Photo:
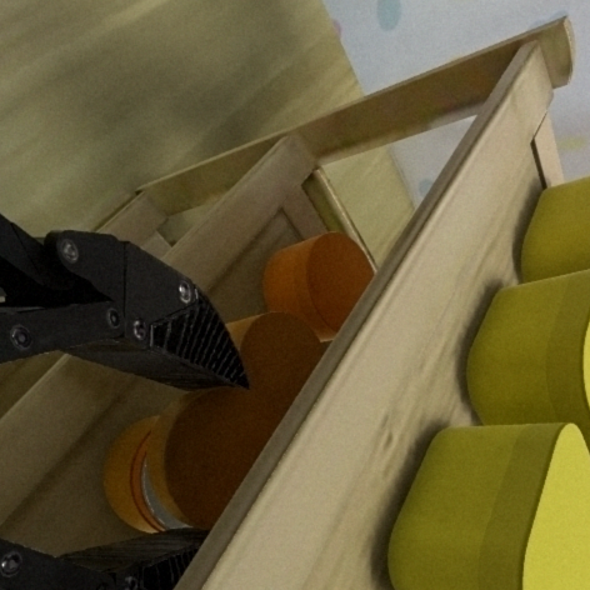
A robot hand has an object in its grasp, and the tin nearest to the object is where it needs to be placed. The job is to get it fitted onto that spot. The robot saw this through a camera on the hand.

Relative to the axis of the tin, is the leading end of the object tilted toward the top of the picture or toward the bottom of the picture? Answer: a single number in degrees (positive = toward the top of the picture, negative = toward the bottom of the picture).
-1
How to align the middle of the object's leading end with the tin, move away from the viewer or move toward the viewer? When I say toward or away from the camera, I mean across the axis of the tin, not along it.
Away
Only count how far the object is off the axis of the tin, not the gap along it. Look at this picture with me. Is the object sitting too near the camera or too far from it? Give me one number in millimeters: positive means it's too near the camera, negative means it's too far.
+7 mm
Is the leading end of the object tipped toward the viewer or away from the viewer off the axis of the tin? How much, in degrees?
0°
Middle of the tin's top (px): (206, 476)
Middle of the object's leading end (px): (217, 459)
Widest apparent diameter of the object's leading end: 141 px
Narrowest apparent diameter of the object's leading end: 128 px
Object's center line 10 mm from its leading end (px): (234, 459)
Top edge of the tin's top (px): (210, 414)
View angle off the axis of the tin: 32°
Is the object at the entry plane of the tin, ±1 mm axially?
No
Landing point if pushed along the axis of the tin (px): (191, 458)
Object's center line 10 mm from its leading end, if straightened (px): (234, 459)
